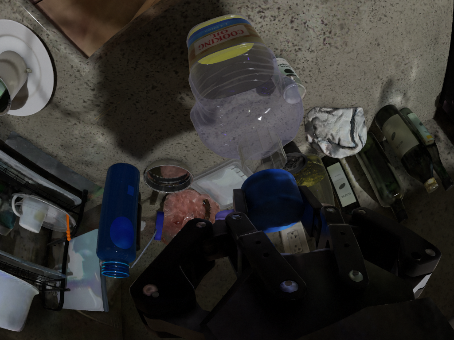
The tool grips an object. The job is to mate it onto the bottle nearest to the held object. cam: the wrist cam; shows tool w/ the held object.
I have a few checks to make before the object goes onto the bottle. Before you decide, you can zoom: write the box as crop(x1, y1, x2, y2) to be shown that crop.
crop(210, 140, 320, 250)
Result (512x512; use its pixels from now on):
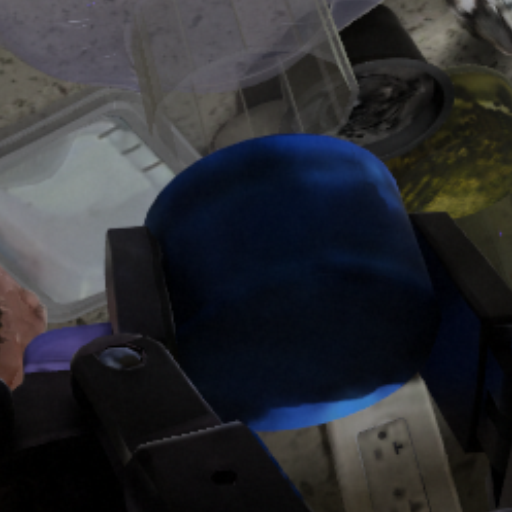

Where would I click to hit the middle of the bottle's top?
(255, 115)

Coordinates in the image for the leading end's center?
(270, 221)

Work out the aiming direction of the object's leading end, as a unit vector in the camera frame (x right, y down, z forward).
[-0.07, -0.71, 0.70]

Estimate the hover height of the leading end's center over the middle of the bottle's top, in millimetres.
20 mm

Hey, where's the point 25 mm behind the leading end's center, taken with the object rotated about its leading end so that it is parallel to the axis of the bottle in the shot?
(307, 363)

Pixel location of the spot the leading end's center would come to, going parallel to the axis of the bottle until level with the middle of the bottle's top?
(242, 120)

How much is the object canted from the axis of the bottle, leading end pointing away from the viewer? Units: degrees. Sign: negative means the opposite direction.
9

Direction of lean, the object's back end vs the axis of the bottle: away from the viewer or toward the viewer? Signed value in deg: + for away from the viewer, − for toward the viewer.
-9

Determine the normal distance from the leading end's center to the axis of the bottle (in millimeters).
2 mm
